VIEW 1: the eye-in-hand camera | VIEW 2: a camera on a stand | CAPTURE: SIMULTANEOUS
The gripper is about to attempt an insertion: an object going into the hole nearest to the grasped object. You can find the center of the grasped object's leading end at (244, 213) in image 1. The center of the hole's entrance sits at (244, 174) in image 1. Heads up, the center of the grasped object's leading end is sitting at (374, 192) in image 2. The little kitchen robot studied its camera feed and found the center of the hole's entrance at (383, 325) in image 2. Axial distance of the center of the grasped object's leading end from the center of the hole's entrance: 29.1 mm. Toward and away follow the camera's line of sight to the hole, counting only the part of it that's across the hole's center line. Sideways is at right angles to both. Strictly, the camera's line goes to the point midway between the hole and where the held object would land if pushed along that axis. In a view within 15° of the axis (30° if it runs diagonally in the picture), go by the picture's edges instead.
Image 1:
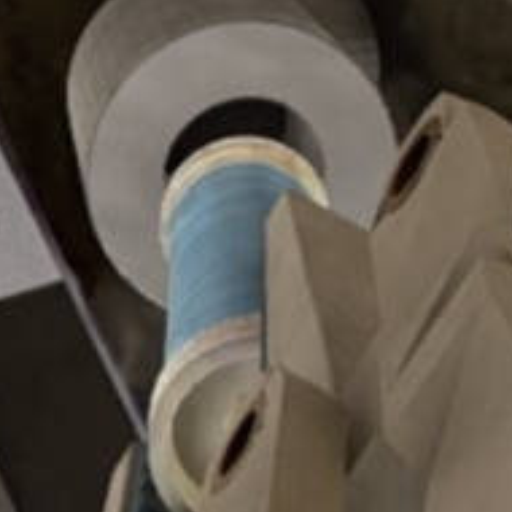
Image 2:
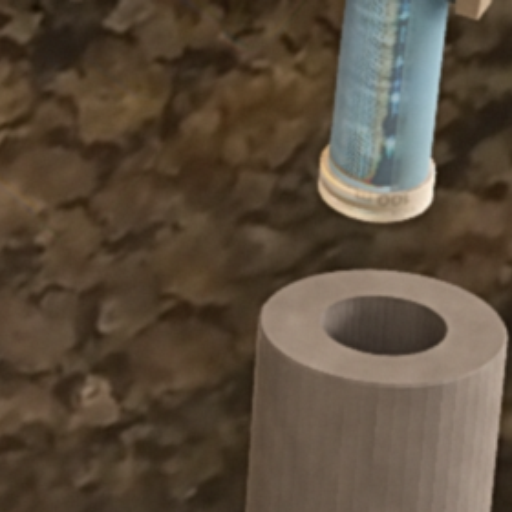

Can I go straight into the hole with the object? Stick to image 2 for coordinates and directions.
No. Swing the object's tail end 8° to the far side, pivoting on its leading end. Move the object 3.5 mm right and 5.6 mm to the far side. Then slide it straight in.
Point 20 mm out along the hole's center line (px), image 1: (269, 221)
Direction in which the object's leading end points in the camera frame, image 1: [-0.02, -0.18, 0.98]
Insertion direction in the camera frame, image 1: [-0.15, -0.18, 0.97]
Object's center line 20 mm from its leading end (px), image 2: (385, 95)
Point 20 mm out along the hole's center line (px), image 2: (391, 226)
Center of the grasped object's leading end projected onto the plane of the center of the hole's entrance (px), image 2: (362, 338)
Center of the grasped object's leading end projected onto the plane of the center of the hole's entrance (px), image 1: (210, 146)
